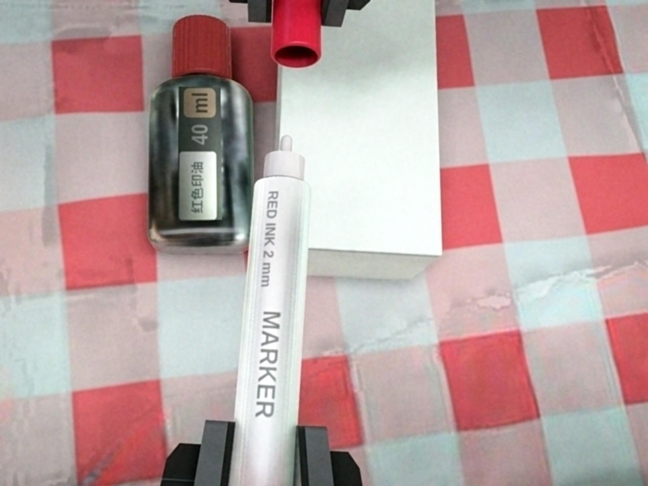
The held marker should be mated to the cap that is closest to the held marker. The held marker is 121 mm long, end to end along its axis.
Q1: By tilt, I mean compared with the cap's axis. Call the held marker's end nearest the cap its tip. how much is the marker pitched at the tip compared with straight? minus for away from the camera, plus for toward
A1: -4°

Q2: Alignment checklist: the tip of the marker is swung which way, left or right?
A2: right

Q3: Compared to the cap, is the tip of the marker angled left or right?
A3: Right.

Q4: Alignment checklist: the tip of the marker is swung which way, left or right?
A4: right

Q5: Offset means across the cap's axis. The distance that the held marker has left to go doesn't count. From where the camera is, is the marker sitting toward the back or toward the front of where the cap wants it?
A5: front

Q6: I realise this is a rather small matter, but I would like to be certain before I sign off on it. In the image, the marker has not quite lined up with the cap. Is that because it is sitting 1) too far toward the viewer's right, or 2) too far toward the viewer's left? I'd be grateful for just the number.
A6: 2

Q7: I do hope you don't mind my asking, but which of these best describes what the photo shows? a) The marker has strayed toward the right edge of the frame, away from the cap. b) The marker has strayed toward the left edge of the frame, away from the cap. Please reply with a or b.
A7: b
